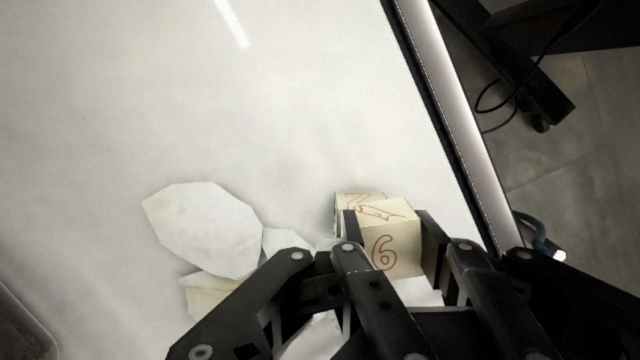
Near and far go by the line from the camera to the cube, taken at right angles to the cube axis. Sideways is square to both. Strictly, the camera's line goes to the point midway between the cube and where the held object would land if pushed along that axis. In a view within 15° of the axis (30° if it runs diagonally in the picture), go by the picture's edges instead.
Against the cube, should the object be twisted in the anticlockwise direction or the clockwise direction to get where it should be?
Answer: clockwise
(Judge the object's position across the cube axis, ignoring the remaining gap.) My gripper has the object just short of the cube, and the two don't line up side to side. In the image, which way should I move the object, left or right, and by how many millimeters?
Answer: Left, 8.6 mm
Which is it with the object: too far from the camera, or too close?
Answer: Too close to the camera, 2.4 mm.
